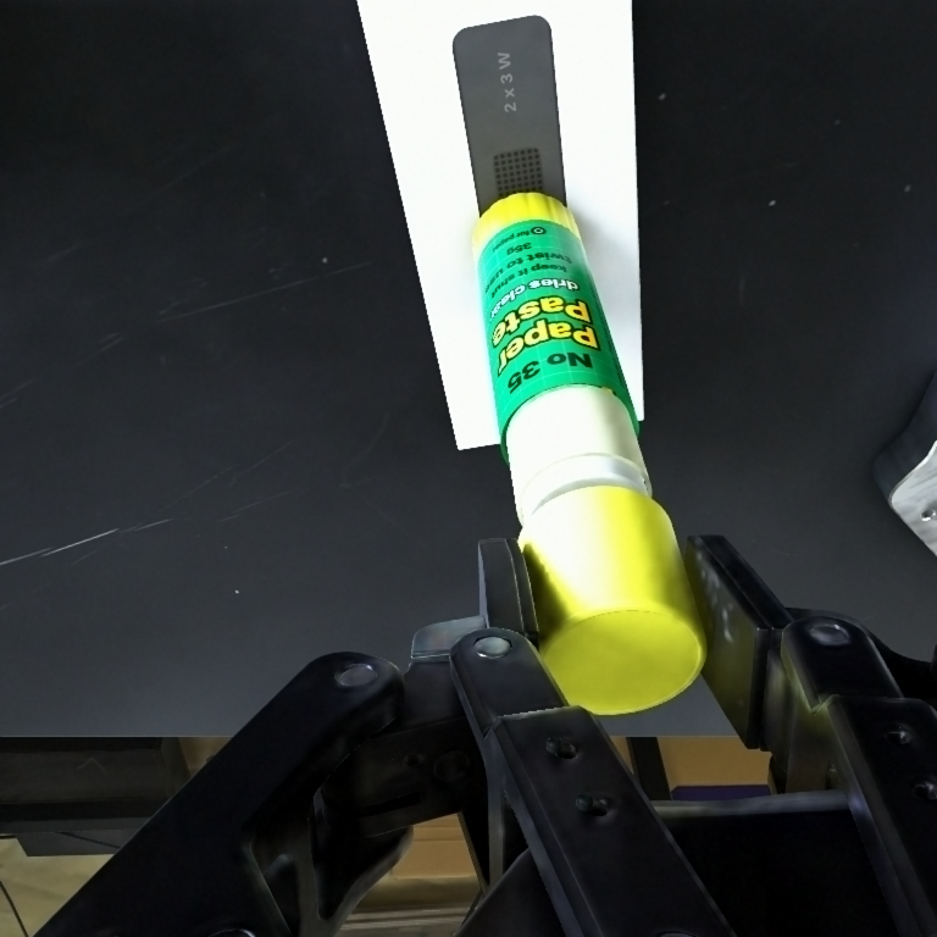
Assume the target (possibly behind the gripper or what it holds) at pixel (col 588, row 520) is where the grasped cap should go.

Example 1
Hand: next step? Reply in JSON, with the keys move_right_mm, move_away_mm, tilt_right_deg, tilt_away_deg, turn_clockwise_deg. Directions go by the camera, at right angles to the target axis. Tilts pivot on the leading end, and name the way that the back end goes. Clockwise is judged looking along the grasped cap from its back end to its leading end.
{"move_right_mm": -0.2, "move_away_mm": -3.0, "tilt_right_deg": 1, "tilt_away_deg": 4, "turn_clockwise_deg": 0}
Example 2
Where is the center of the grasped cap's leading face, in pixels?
(594, 544)
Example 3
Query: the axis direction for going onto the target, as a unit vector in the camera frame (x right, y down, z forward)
[-0.07, -0.68, 0.73]
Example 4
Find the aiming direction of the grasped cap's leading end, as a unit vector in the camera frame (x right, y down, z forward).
[-0.04, -0.63, 0.77]
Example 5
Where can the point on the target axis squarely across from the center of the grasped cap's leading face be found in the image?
(591, 534)
